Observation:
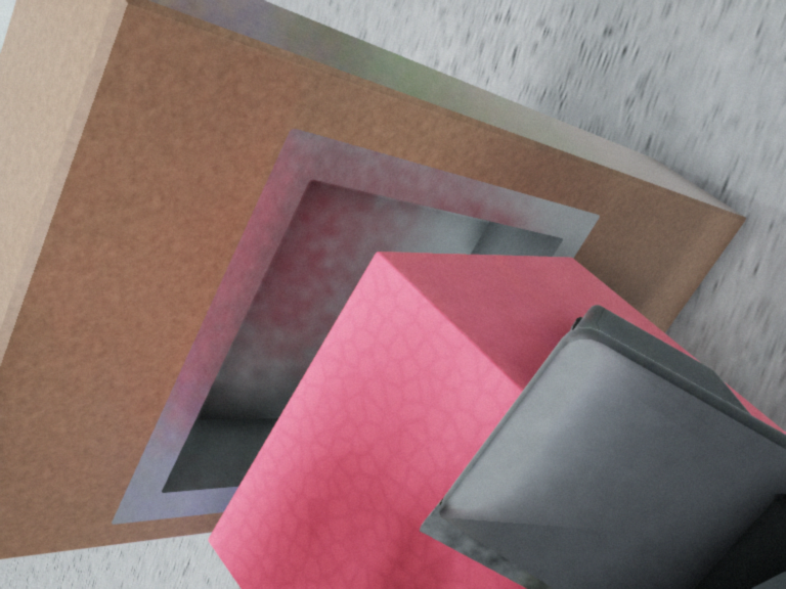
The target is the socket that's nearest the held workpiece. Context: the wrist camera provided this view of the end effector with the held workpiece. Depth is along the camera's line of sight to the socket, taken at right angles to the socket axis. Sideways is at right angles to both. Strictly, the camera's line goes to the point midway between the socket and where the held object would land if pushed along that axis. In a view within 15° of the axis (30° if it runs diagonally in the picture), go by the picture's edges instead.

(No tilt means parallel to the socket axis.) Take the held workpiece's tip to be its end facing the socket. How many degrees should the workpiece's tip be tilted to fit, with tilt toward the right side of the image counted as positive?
3°

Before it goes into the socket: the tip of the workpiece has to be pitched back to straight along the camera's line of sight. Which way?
Away from the lens

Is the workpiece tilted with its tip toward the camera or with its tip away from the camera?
It's tilted 11° with its tip toward the camera.

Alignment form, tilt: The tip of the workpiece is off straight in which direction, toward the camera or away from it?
The tip is off straight by 11° toward the camera.
